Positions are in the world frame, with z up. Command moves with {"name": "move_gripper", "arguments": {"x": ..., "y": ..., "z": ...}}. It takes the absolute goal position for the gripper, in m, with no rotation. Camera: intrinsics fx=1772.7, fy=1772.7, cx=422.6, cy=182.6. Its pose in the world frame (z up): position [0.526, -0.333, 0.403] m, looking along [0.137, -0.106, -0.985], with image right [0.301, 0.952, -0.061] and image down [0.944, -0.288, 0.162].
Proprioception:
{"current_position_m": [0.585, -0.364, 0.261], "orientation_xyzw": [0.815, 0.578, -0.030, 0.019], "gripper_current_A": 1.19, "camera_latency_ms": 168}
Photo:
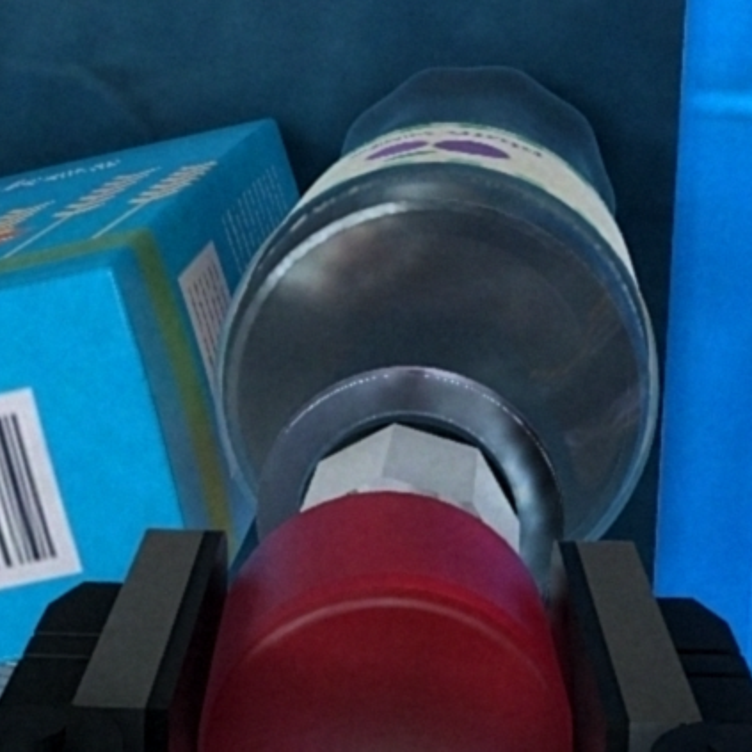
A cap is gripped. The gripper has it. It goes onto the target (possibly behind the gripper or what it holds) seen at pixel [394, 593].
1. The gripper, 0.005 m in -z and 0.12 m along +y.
{"name": "move_gripper", "arguments": {"x": 0.585, "y": -0.244, "z": 0.256}}
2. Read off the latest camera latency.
168 ms
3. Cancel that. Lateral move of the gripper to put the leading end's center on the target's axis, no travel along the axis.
{"name": "move_gripper", "arguments": {"x": 0.587, "y": -0.365, "z": 0.261}}
